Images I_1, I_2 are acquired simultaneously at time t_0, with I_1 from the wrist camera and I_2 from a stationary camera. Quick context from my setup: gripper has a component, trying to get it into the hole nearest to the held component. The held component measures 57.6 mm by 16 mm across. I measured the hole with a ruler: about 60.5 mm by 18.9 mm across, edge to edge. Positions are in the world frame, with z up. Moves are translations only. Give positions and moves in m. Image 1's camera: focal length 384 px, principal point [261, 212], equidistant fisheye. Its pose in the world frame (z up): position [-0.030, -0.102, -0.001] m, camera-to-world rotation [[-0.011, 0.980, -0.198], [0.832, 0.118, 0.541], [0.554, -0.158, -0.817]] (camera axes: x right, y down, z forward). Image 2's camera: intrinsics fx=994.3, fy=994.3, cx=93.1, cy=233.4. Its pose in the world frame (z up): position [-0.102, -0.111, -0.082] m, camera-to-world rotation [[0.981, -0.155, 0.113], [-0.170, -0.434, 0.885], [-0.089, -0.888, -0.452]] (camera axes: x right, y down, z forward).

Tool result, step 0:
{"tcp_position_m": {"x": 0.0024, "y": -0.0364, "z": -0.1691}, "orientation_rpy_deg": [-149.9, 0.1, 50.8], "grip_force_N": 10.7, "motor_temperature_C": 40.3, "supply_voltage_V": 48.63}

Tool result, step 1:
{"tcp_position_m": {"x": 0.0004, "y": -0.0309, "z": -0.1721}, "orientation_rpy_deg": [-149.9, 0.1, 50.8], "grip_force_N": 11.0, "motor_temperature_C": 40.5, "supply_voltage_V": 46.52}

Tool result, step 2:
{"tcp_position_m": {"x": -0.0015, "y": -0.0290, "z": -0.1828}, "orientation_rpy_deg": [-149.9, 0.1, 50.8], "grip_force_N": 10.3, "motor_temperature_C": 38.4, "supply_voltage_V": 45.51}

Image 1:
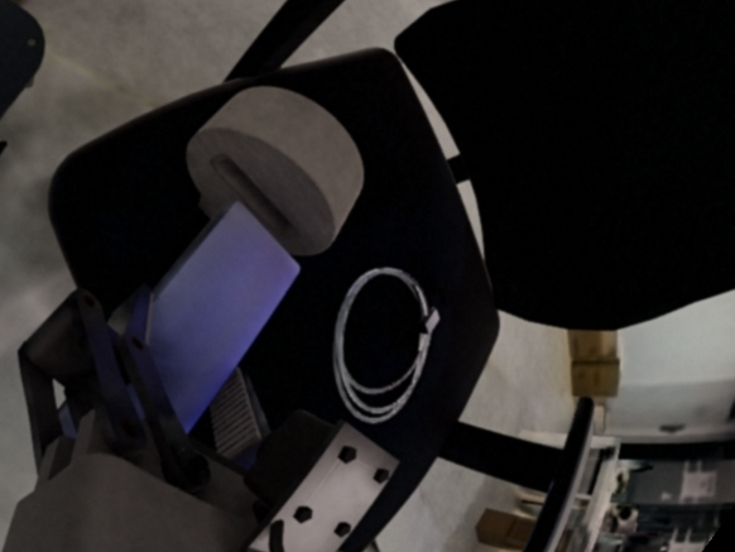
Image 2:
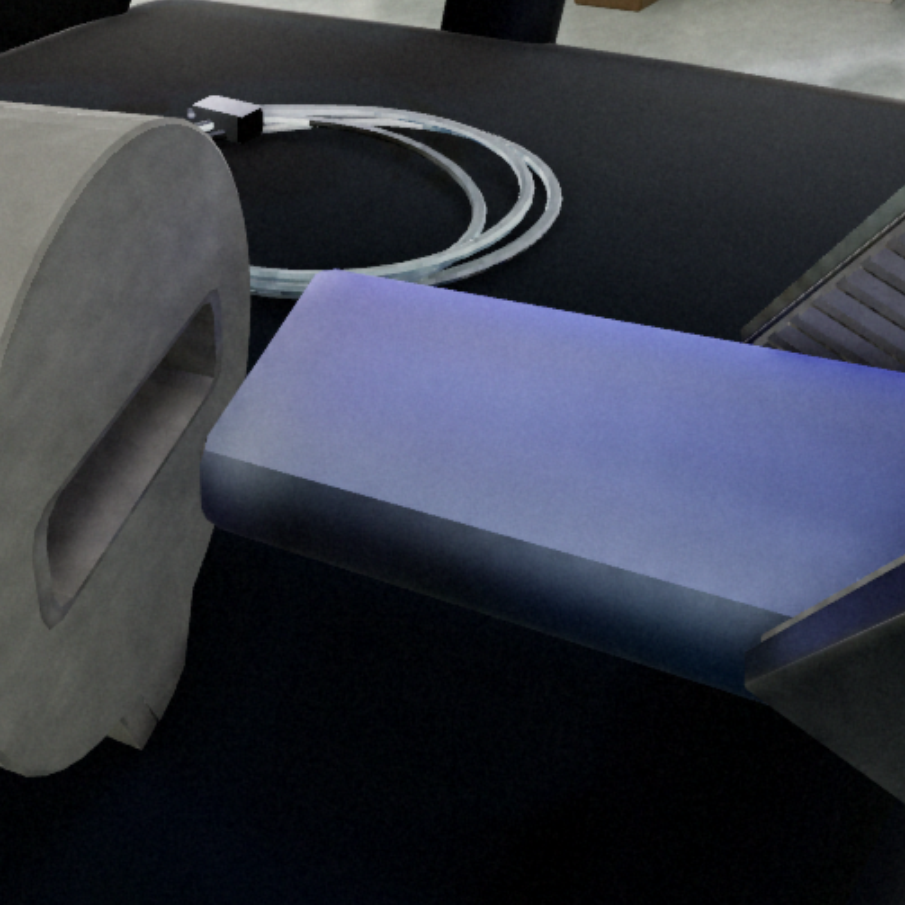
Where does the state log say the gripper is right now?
{"x": -0.0015, "y": -0.0290, "z": -0.1828}
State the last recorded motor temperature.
38.4 C
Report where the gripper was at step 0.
{"x": 0.0024, "y": -0.0364, "z": -0.1691}
